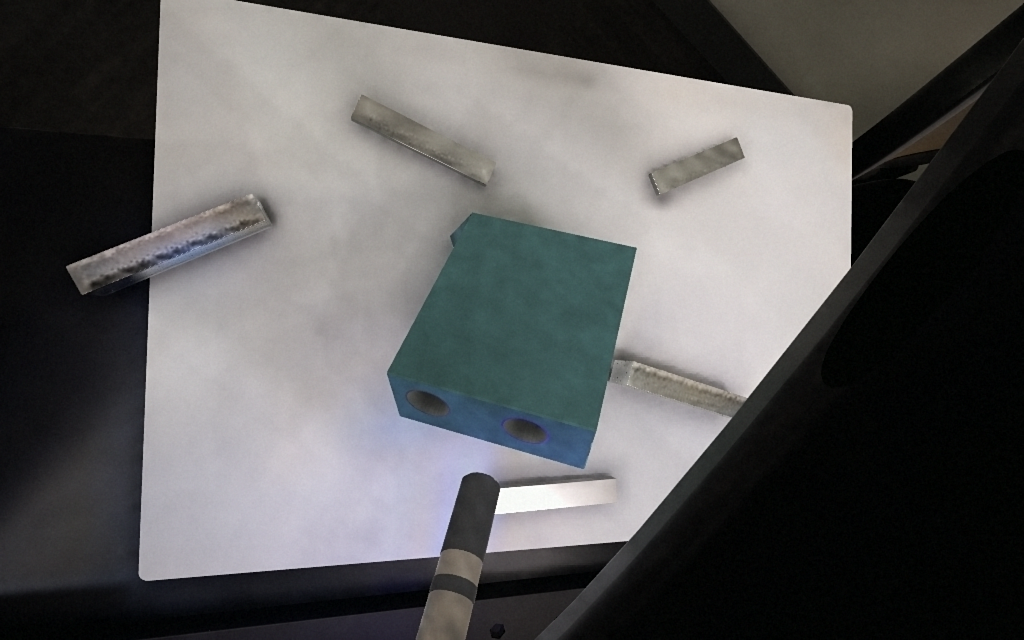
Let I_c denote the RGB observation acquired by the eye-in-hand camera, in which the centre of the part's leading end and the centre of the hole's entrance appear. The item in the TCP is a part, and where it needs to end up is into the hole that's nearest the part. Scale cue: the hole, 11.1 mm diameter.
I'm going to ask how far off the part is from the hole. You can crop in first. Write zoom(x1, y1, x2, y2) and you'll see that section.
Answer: zoom(320, 380, 550, 610)
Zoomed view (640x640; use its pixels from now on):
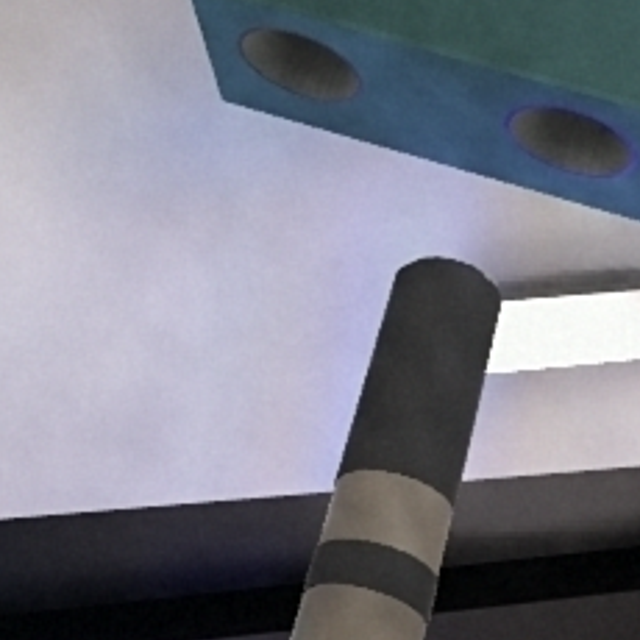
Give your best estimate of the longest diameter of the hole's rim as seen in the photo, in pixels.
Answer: 127
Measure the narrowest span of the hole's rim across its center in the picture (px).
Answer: 57
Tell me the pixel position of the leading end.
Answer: [449, 284]
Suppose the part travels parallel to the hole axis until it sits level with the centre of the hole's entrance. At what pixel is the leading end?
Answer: [503, 130]
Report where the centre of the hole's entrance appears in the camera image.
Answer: [570, 142]
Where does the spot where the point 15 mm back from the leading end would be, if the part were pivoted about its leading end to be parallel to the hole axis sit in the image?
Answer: [386, 466]
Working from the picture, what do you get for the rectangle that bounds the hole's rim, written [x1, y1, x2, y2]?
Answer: [510, 107, 632, 175]
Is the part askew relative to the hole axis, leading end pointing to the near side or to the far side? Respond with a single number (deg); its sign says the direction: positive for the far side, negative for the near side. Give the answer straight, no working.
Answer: 10
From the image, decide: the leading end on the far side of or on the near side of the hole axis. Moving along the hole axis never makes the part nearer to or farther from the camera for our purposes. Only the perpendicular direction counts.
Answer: Far side
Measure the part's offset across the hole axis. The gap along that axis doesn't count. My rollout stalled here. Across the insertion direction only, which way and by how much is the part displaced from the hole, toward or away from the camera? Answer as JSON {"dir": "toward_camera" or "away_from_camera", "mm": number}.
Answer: {"dir": "away_from_camera", "mm": 2.1}
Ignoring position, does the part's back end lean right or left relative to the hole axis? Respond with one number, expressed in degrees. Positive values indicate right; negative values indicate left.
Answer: 4
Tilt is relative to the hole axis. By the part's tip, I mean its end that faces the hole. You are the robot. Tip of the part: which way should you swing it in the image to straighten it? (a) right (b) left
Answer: a
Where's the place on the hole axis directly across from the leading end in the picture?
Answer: [521, 299]
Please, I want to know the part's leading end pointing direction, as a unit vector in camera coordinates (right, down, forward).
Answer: [0.19, -0.65, 0.73]
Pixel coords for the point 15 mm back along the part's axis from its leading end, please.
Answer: [404, 459]
